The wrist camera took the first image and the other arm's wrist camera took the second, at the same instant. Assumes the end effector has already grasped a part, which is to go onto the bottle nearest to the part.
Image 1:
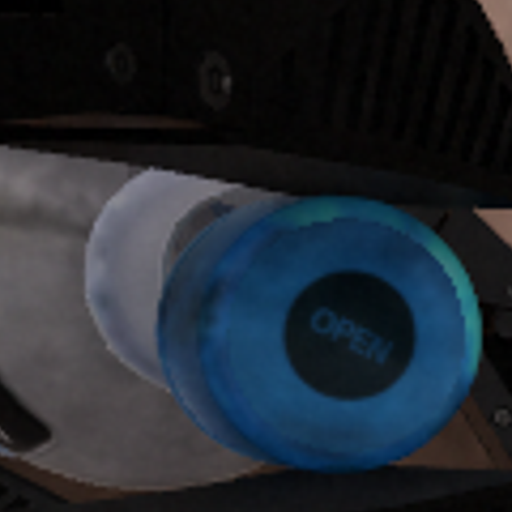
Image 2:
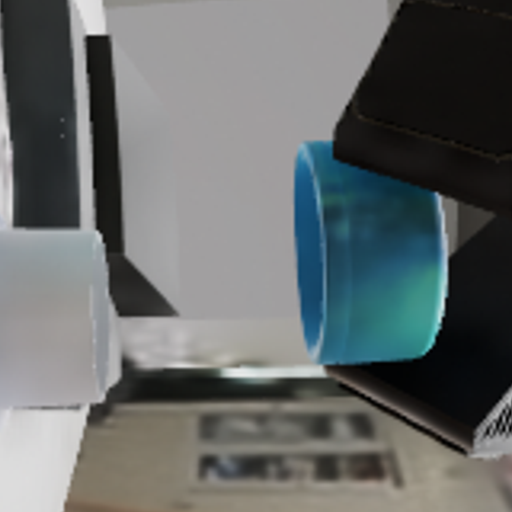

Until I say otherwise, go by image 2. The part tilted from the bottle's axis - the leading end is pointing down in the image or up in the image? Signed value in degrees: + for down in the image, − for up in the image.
+1
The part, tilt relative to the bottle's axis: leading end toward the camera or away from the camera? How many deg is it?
0°
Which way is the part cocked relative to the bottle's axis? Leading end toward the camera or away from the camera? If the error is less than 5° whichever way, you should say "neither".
neither
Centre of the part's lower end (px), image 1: [300, 331]
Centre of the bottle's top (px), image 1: [258, 276]
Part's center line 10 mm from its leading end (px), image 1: [329, 333]
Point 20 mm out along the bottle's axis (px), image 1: [310, 274]
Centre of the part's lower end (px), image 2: [308, 253]
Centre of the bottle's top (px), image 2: [101, 316]
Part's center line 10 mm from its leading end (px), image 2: [374, 250]
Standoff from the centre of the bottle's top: 31 mm
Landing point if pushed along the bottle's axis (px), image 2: [100, 259]
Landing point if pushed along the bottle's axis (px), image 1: [220, 328]
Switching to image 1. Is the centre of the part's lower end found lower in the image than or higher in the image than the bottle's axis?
Lower
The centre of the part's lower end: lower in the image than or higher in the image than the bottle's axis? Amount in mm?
Lower, 7 mm
